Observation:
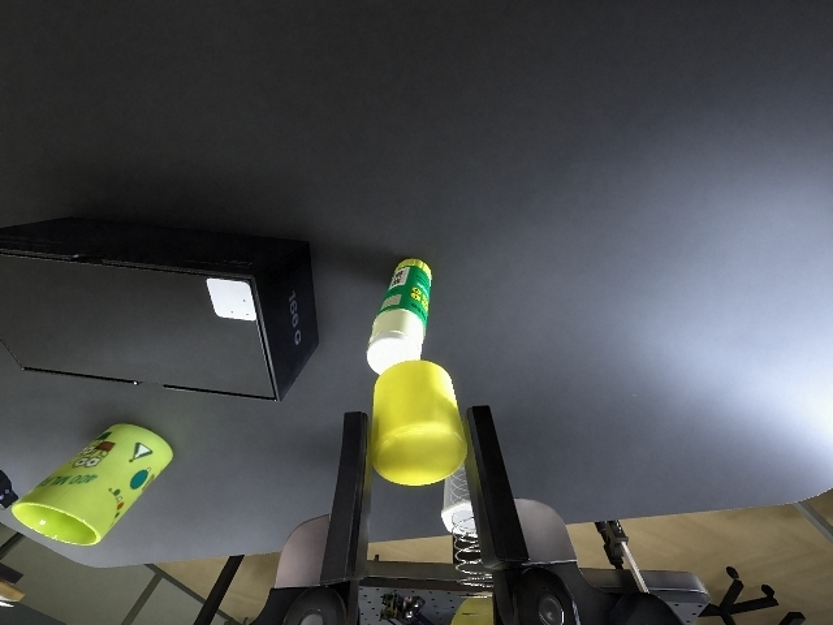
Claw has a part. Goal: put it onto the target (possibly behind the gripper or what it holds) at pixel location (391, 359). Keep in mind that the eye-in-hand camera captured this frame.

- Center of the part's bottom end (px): (413, 390)
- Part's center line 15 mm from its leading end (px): (416, 421)
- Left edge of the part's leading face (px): (374, 387)
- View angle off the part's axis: 44.6°
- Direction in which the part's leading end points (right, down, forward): [-0.07, -0.49, 0.87]
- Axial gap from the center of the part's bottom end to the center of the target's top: 23.8 mm
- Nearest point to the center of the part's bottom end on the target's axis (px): (382, 395)
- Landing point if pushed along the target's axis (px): (418, 353)
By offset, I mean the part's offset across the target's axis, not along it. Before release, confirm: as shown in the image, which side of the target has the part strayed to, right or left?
Right
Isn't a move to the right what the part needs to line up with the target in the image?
No
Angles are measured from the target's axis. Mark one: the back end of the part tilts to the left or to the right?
right
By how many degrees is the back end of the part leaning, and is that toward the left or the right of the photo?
8.9°, toward the right.
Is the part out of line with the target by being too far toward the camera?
Yes
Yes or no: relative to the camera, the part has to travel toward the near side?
No
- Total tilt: 9.0°
